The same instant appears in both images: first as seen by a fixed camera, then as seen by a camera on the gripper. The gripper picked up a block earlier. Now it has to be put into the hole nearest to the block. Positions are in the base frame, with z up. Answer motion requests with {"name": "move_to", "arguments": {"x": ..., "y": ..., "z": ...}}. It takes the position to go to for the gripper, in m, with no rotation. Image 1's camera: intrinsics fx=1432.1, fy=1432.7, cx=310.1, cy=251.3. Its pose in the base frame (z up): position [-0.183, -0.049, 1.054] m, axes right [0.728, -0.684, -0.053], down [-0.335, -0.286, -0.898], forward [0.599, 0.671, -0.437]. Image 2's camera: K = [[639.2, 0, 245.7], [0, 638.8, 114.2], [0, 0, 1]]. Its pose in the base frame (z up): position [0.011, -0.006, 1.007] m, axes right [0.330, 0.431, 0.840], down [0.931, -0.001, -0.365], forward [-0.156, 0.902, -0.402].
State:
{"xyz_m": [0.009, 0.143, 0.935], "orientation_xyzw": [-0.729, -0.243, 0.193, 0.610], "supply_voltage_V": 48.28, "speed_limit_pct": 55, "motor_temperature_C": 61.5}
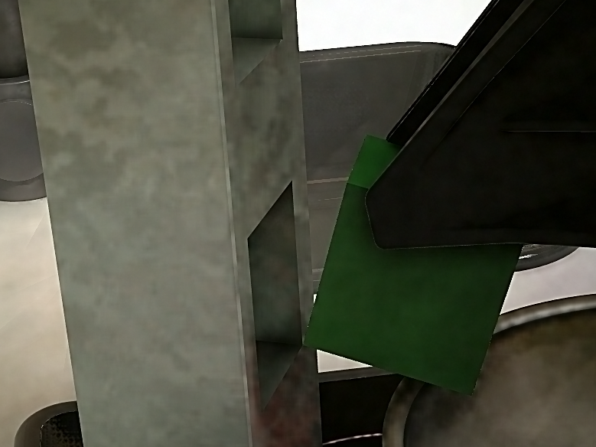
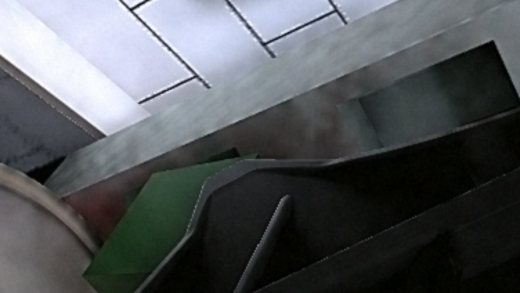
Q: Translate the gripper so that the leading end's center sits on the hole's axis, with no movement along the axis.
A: {"name": "move_to", "arguments": {"x": 0.017, "y": 0.148, "z": 0.915}}
